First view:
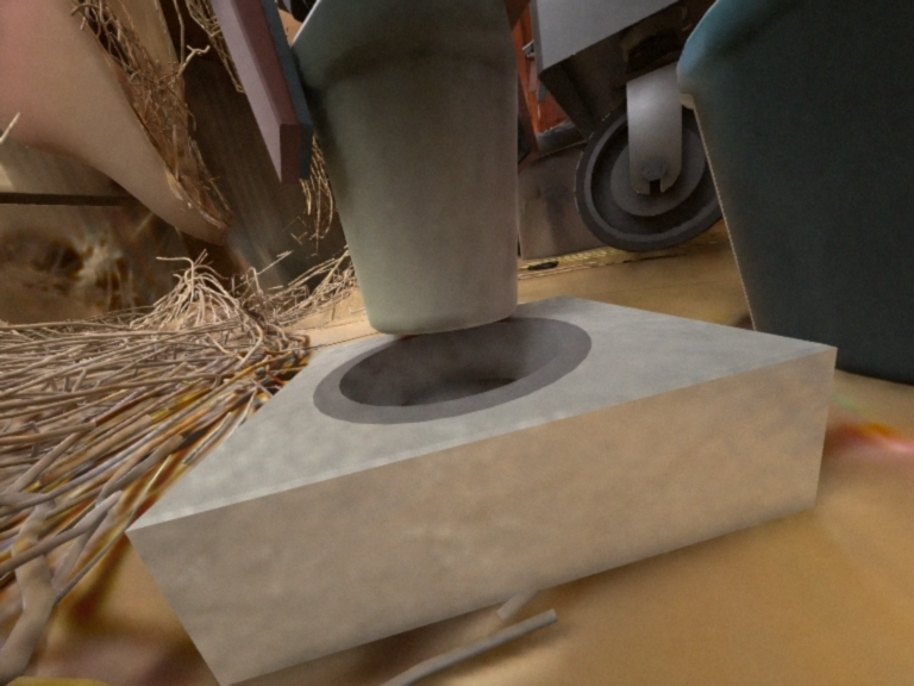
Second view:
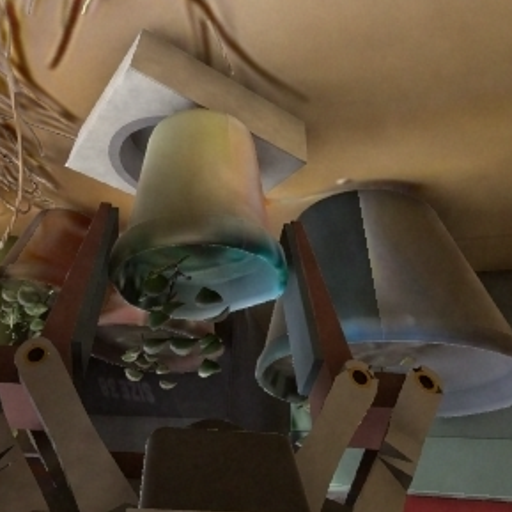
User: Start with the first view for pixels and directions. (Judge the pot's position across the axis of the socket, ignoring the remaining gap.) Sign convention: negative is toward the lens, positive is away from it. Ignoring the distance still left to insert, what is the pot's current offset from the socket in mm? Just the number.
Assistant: 26.6
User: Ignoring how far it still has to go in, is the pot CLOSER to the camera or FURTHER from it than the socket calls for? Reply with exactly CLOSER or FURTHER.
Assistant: FURTHER
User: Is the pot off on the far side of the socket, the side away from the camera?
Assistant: Yes
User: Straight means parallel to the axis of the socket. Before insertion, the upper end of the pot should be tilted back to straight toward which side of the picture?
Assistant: Left
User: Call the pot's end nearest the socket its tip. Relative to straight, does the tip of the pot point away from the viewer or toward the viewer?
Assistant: toward
